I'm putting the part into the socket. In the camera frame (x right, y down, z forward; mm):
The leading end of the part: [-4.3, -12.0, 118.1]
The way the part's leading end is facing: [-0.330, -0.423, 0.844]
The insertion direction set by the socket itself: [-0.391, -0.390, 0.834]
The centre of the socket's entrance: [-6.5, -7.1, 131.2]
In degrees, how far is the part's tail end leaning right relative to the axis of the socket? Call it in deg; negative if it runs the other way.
-4
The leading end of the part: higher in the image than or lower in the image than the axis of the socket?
Higher
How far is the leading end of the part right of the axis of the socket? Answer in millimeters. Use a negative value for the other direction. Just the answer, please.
-2
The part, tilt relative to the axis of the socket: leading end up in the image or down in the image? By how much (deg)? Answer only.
Up, 1°
